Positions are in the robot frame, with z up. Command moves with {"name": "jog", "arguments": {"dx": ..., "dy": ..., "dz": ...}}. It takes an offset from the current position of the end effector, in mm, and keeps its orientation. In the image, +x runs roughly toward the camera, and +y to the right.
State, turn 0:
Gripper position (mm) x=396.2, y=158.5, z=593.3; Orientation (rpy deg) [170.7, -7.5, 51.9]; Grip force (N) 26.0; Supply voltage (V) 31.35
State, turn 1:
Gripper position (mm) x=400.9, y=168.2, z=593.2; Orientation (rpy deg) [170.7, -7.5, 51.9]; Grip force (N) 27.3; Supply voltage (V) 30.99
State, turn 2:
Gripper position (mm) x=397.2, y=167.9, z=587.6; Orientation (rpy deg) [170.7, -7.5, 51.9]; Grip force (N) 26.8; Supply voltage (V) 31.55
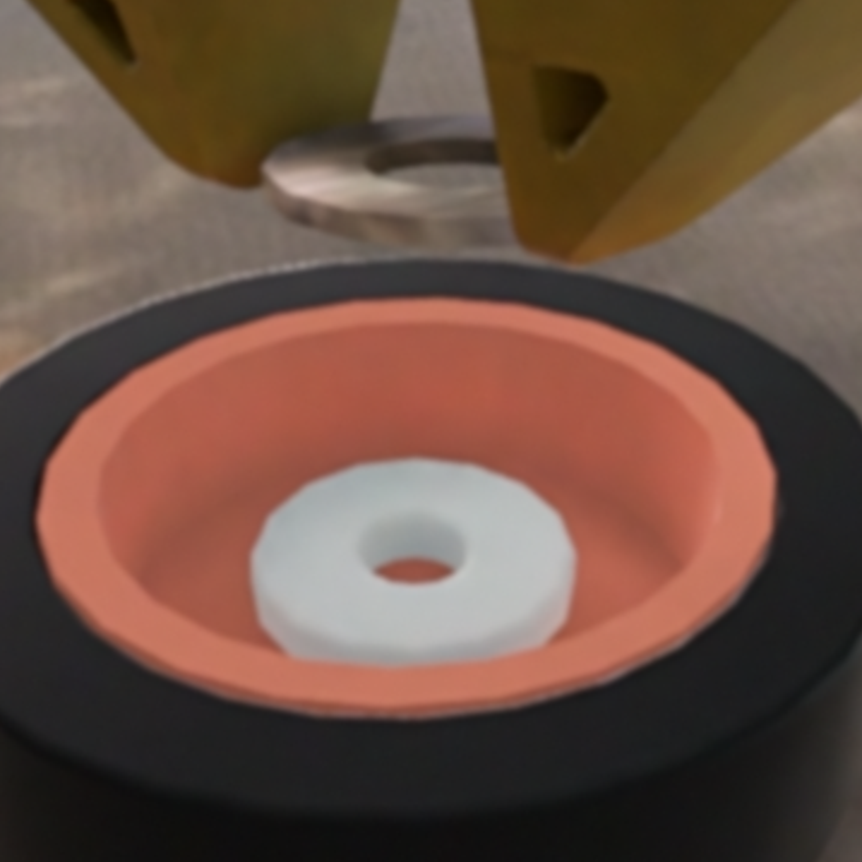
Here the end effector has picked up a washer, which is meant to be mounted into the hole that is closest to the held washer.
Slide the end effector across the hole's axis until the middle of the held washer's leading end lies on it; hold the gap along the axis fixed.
{"name": "jog", "arguments": {"dx": 2.6, "dy": -2.4, "dz": 0.0}}
